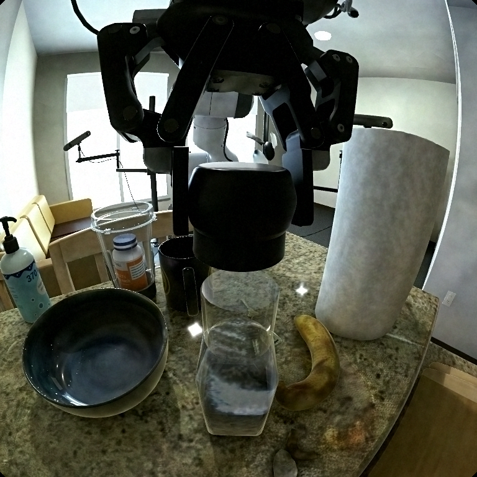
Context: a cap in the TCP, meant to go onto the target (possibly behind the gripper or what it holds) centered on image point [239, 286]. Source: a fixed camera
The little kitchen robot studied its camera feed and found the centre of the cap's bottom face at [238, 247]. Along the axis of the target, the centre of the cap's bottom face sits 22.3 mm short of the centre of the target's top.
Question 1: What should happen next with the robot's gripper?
Move the cap 0.12 cm to the right and 0.28 cm nearer to the camera. Then slide it straight on.
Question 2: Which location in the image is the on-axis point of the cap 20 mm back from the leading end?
[240, 211]
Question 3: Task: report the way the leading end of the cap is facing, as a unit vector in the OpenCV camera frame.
[-0.04, 0.91, 0.40]
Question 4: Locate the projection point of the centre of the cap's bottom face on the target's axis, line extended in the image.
[241, 250]
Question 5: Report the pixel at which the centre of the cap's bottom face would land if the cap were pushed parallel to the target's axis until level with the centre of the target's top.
[237, 283]
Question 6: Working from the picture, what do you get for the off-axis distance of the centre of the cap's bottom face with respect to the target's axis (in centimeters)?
0.30
